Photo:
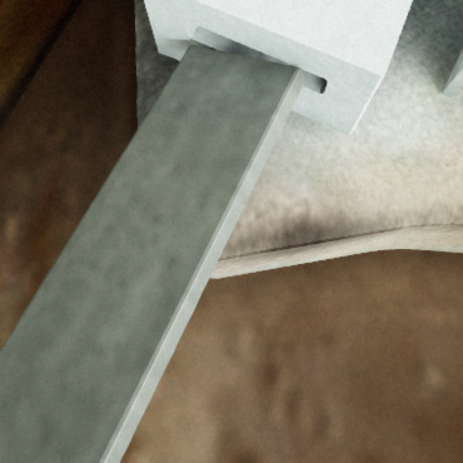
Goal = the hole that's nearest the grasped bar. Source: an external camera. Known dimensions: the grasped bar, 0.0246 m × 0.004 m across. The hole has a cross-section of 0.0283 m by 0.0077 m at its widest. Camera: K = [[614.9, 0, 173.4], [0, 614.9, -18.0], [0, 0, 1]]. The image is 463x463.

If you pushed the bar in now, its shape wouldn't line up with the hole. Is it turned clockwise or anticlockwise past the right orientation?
It's turned anticlockwise past it.
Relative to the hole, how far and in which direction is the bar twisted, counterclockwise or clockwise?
It's twisted 24° counterclockwise.
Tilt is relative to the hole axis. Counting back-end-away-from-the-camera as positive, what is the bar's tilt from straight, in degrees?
-6 degrees
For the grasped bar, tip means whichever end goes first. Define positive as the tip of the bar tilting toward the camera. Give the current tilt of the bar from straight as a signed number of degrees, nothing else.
-6
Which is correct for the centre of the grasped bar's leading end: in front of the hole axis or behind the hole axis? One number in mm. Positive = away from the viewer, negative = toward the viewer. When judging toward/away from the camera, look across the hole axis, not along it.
1.3
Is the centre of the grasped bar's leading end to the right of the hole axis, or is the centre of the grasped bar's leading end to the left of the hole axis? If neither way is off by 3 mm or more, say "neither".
neither
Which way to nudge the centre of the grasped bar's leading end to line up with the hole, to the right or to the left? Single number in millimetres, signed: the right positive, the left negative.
1.1
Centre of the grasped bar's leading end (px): (245, 60)
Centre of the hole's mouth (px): (253, 57)
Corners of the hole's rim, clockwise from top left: (184, 19), (328, 80), (323, 95), (187, 36)
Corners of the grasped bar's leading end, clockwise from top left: (189, 42), (301, 66), (307, 79), (197, 55)
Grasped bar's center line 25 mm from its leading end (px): (181, 175)
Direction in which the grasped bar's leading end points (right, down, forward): [0.49, -0.72, 0.49]
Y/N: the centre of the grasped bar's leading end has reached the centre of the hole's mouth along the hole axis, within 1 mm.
Yes
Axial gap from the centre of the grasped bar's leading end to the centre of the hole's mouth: 0.7 mm
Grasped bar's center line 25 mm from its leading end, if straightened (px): (186, 182)
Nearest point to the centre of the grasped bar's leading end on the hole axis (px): (251, 60)
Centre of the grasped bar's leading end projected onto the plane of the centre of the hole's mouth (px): (247, 56)
